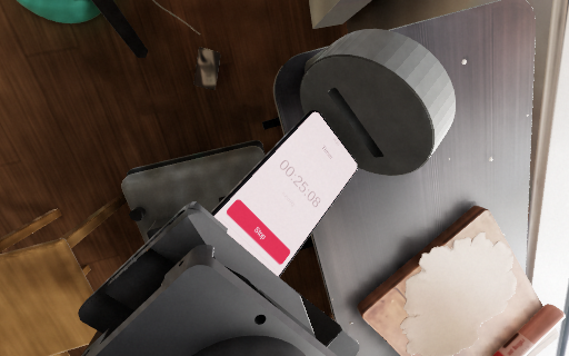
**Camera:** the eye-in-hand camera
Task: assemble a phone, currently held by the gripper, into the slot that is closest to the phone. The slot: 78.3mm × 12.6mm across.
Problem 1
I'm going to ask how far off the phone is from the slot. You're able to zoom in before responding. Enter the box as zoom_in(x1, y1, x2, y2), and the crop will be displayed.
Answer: zoom_in(200, 0, 480, 280)
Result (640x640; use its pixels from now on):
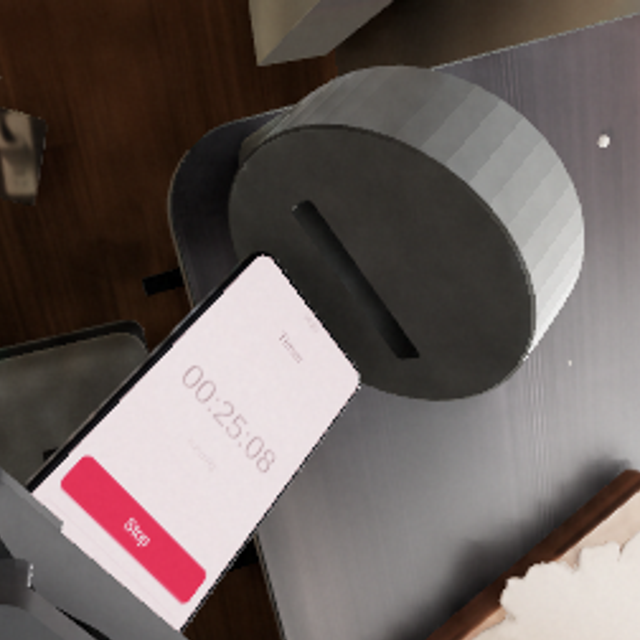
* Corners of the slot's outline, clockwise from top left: (289, 209), (309, 197), (422, 357), (398, 359)
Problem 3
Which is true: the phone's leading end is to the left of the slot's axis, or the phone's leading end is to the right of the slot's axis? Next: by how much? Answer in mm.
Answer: Left, 6.0 mm
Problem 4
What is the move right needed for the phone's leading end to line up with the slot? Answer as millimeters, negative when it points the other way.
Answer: 6.0
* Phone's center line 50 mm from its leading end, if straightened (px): (239, 399)
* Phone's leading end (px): (311, 315)
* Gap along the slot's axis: 10.2 mm
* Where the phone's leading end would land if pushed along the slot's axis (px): (325, 299)
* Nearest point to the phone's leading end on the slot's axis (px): (343, 302)
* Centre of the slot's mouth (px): (357, 285)
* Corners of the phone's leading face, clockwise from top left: (257, 255), (270, 248), (363, 372), (348, 374)
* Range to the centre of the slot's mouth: 23.5 cm
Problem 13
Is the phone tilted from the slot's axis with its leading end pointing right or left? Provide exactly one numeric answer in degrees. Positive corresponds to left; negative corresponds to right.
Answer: 1
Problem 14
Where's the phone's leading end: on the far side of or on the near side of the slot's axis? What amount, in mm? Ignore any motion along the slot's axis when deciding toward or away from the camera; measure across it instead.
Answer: Far side, 21.0 mm
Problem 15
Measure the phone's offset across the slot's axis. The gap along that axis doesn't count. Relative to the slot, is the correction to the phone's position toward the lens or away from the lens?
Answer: Toward the lens
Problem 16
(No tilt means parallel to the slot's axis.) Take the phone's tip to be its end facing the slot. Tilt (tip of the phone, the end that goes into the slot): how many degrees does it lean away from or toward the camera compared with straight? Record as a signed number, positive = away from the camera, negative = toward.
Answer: 5°
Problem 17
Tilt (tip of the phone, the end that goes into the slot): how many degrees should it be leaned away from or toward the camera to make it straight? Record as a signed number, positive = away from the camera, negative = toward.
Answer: -5°
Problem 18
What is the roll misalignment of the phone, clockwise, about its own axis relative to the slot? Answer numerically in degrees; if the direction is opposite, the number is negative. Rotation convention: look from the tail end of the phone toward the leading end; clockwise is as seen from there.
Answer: 0
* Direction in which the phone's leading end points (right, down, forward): [0.61, -0.69, 0.38]
